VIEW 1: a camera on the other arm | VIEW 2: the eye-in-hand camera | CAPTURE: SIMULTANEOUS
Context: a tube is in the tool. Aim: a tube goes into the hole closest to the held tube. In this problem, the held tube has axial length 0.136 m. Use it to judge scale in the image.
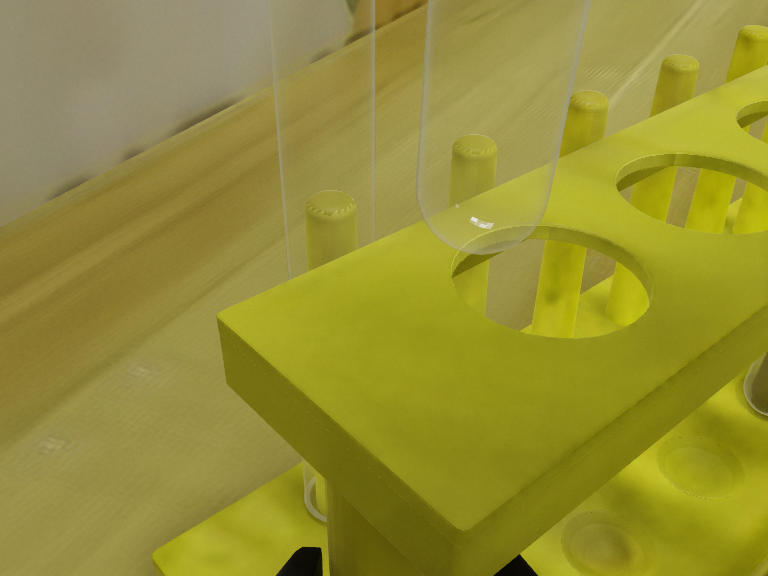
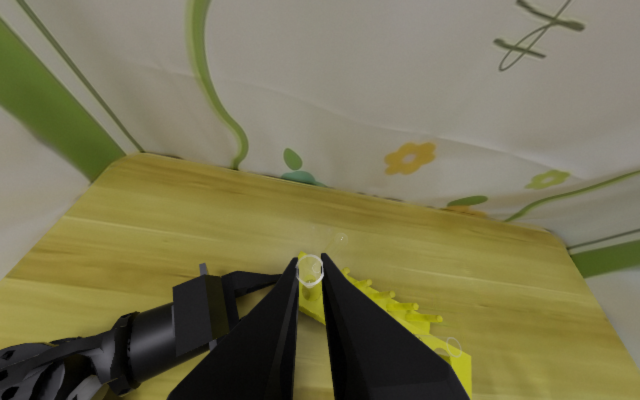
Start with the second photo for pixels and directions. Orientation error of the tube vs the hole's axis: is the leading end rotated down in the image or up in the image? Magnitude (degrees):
5 degrees up
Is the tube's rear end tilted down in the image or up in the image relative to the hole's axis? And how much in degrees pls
5 degrees down
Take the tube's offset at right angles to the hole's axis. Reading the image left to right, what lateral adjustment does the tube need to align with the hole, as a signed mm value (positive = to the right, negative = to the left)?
+3.0 mm
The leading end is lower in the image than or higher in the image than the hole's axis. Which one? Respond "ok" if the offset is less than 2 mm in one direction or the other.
higher
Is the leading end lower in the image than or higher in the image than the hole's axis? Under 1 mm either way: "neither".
higher
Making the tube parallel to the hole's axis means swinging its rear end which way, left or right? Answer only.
right
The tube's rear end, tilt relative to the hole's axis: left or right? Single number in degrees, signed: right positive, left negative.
-8
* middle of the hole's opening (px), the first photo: (550, 275)
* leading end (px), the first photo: (475, 238)
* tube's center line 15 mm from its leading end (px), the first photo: (490, 125)
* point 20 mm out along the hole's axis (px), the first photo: (572, 113)
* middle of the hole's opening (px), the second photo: (311, 290)
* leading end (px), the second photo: (309, 281)
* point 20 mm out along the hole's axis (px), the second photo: (314, 288)
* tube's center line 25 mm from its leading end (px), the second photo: (309, 280)
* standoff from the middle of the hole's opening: 4.6 mm
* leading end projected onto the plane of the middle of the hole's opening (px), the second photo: (309, 282)
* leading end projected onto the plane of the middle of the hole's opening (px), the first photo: (472, 272)
